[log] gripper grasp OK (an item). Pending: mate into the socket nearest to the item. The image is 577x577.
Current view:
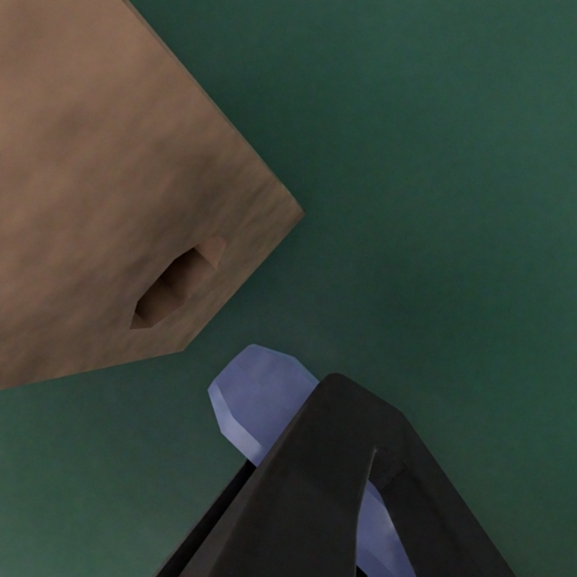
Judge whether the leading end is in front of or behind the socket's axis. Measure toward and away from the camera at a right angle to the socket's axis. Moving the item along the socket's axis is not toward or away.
Behind

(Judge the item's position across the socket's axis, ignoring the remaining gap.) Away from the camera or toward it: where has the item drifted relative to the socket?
Away from it

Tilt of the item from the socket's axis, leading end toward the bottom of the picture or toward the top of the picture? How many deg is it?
0 degrees

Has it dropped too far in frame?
Yes

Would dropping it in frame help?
No

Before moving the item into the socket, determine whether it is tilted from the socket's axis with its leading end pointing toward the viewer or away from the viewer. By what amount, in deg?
Toward, 1 degree

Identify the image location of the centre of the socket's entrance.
(180, 283)

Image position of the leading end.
(231, 366)

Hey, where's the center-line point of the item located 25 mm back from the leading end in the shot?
(350, 483)

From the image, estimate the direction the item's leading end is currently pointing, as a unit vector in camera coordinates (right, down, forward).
[-0.72, -0.68, 0.13]

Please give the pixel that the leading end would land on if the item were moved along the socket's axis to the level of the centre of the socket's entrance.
(178, 314)

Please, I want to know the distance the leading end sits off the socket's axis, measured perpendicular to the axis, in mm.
11.8 mm
